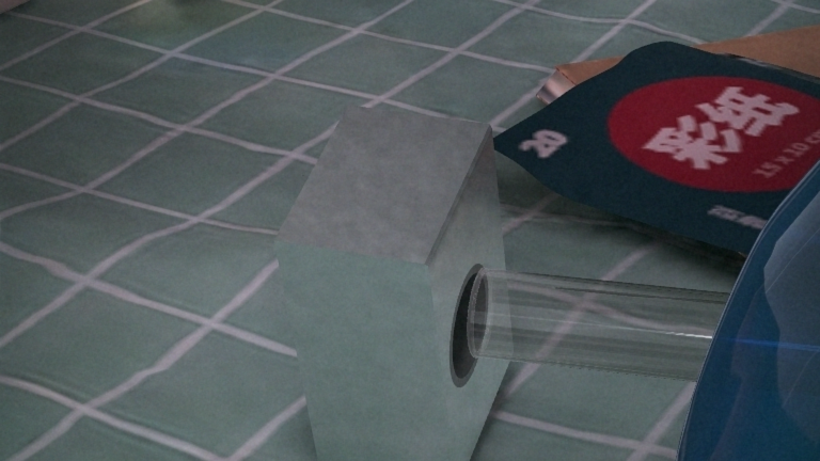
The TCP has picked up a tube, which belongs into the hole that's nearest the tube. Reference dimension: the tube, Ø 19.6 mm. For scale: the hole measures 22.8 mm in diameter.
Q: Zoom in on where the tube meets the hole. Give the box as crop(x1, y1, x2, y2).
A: crop(400, 41, 820, 461)
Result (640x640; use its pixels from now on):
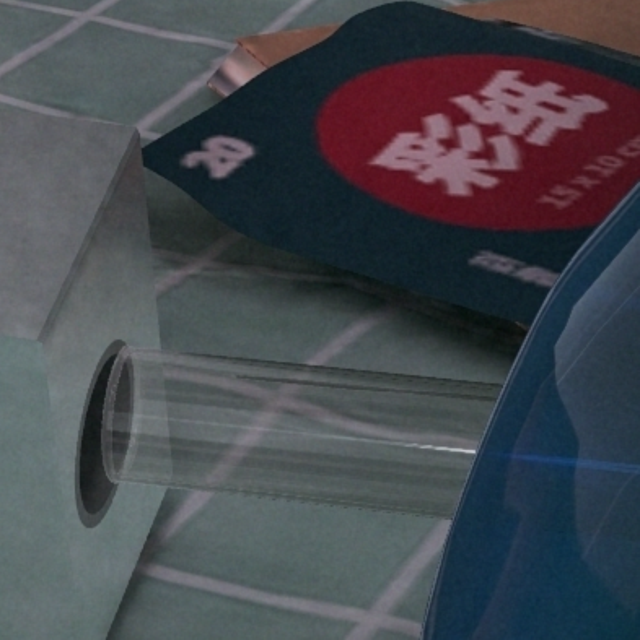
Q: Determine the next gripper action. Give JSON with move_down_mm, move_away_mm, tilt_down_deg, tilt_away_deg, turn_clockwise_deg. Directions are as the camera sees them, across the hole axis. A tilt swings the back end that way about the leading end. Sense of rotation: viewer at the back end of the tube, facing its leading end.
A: {"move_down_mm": 3.1, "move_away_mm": -0.2, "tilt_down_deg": 3, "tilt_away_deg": -2, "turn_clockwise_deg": 0}
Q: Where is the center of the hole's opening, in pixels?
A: (105, 433)
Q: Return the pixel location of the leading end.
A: (118, 413)
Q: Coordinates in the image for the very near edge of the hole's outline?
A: (83, 430)
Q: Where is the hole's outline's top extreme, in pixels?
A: (118, 353)
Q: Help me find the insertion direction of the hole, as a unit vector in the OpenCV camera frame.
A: [-0.94, -0.15, 0.30]
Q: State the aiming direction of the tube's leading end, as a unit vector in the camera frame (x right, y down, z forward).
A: [-0.96, -0.09, 0.27]
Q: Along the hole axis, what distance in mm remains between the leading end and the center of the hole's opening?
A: 1.4 mm
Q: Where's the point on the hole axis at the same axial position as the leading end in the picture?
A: (114, 435)
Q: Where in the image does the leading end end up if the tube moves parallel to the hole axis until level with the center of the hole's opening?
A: (109, 412)
